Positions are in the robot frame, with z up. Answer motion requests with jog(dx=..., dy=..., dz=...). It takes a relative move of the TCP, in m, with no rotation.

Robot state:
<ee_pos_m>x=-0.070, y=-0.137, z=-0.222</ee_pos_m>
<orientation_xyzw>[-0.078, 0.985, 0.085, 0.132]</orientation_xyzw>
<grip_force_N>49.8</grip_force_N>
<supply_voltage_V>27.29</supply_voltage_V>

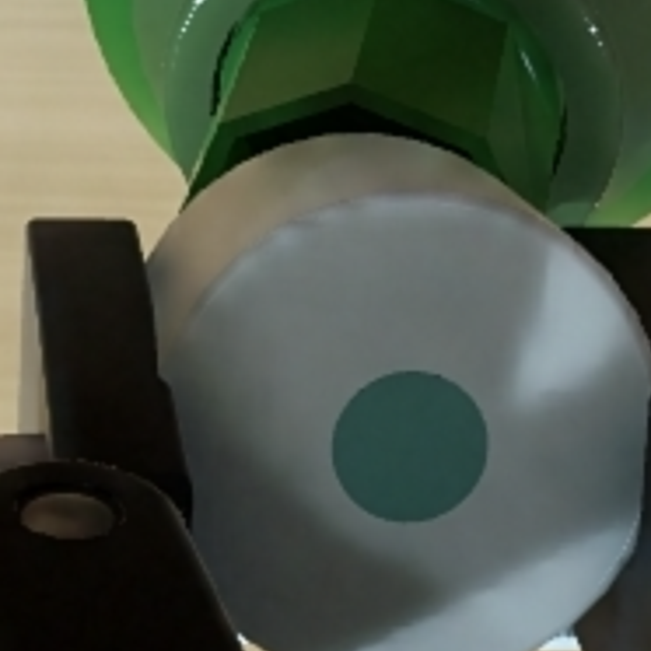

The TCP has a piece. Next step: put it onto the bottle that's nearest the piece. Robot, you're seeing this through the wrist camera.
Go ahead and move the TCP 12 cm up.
jog(dx=0.000, dy=0.000, dz=0.120)
